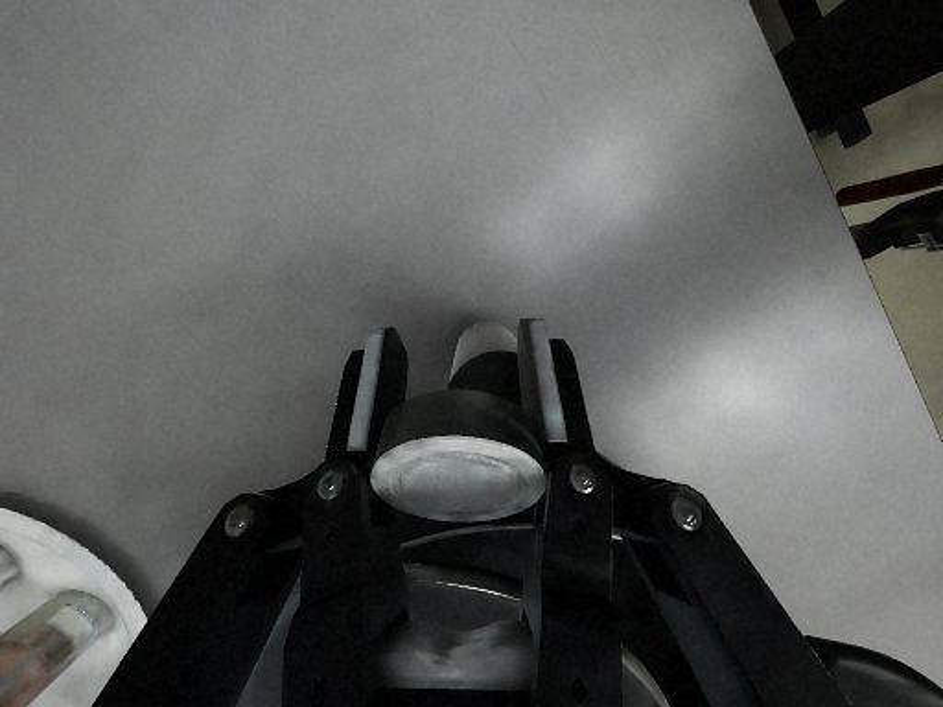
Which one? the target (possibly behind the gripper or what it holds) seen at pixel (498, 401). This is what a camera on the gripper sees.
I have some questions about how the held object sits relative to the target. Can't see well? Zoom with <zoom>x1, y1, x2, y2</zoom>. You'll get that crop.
<zoom>250, 250, 580, 580</zoom>
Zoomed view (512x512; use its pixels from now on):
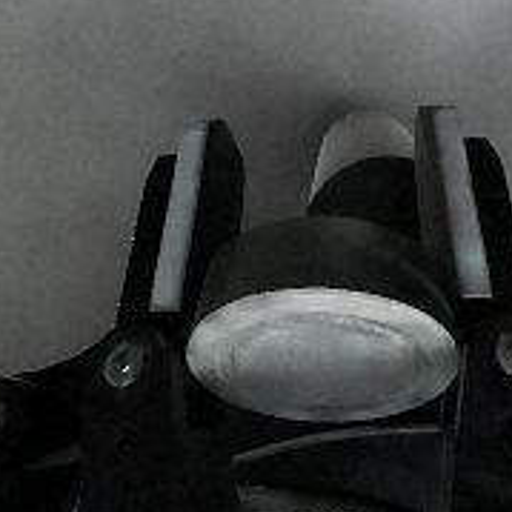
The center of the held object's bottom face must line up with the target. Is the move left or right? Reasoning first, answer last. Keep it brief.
Leading end at (325, 295), target at (384, 235)
Gap along the axis ≈ 34.7 mm
Pushed straight on, it lands at (331, 223)
Its miss has a component of 51.8 px left
Scale that way ≈ 4.08 px/mm
Offset = 51.8 / 4.08 = 12.7 mm
=> right
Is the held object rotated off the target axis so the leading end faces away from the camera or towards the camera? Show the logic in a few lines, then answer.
Leading end at (325, 295)
10 mm back along its center line: (322, 352)
If it were straight, that would be at (323, 329)
The difference has a component of 27.1 px away from the camera
At about 5.79 px/mm, that's 27.1 / 5.79 = 4.7 mm
Its rear end leans asin(4.7 / 10) = 28° that way, so its leading end points towards the camera
=> towards
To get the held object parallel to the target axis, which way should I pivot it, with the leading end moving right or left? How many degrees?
3° left
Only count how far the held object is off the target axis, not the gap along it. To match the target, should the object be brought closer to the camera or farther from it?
Farther
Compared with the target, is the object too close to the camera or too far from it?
Too close
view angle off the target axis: 23°
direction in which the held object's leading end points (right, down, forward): [0.02, -0.66, 0.75]
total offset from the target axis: 13.3 mm
